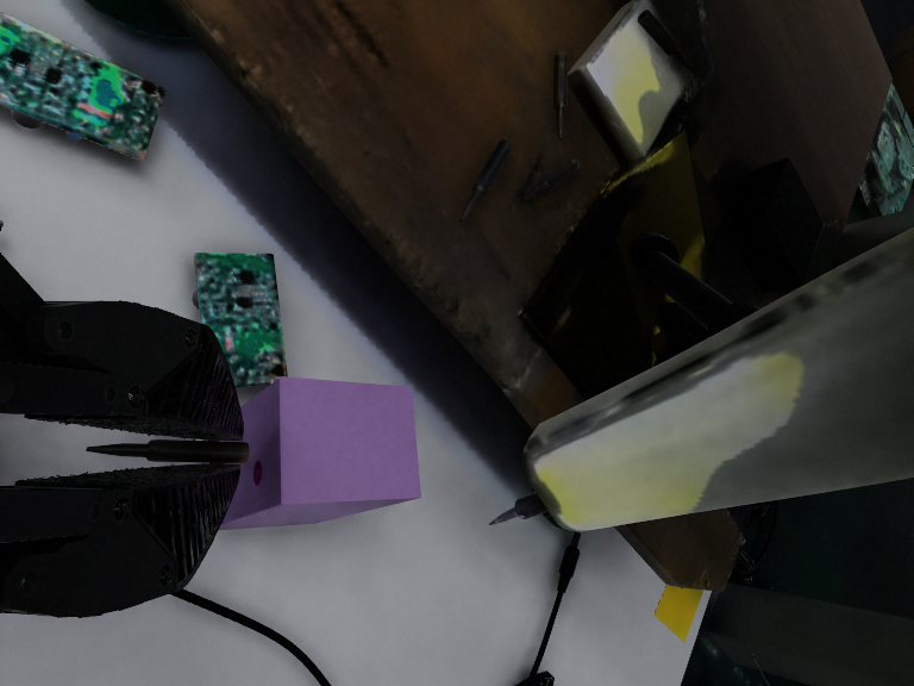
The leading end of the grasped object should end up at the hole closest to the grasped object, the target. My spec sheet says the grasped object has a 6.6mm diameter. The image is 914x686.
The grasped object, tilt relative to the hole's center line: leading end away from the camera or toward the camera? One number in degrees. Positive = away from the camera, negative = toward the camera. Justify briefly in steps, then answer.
Leading end at (245, 452)
30 mm back along its center line: (144, 450)
If it were straight, that would be at (144, 452)
The difference has a component of 0.1 px away from the camera
At about 0.67 px/mm, that's 0.1 / 0.67 = 0.1 mm
Its rear end leans asin(0.1 / 30) = 0° that way
So: 0
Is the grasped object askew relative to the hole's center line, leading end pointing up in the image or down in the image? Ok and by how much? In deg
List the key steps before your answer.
Leading end at (245, 452)
30 mm back along its center line: (144, 450)
If it were straight, that would be at (144, 452)
The difference has a component of 1.9 px up in the image
At about 3.45 px/mm, that's 1.9 / 3.45 = 0.6 mm
Its rear end leans asin(0.6 / 30) = 1° that way, so its leading end points down in the image
So: 1 degree down
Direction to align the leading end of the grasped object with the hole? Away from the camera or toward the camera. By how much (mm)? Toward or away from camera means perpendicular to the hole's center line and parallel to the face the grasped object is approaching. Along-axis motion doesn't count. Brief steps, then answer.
Leading end at (245, 452), hole at (257, 473)
Gap along the axis ≈ 5.6 mm
Pushed straight in, it lands at (262, 452)
Its miss has a component of 4.1 px toward the camera
Scale that way ≈ 1.05 px/mm
Offset = 4.1 / 1.05 = 3.9 mm
So: 3.9 mm away
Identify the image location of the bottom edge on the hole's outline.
(257, 484)
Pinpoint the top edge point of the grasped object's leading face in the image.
(246, 442)
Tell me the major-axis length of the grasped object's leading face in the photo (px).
21
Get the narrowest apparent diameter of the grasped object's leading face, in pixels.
7
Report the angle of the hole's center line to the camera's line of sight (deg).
71
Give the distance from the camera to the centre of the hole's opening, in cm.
21.7 cm
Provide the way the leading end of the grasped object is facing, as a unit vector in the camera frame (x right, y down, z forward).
[0.80, 0.13, 0.58]
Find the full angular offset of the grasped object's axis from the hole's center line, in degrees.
1
